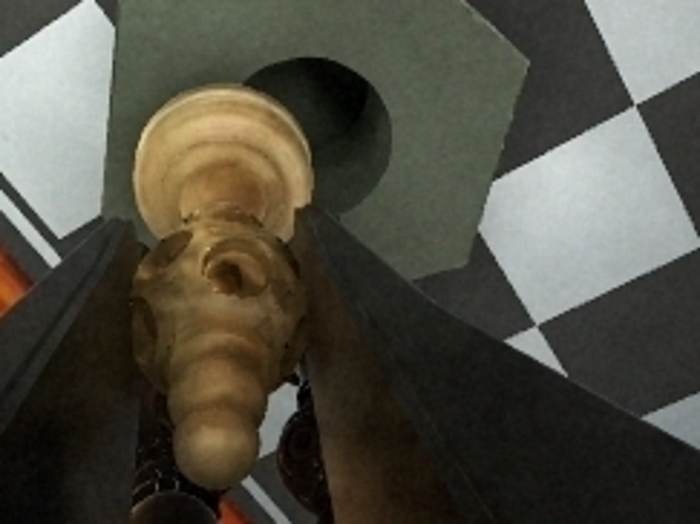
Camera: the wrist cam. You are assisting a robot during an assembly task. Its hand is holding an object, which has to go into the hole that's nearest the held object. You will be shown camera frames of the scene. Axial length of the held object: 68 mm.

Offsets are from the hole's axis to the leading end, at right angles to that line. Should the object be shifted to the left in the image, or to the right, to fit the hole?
It should be shifted to the right.
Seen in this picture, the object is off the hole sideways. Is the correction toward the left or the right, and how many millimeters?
Toward the right, 13.2 mm
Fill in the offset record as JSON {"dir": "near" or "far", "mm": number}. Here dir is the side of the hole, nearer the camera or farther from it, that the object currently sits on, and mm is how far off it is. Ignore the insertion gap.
{"dir": "far", "mm": 1.1}
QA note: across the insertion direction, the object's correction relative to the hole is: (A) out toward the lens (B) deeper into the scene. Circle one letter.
A
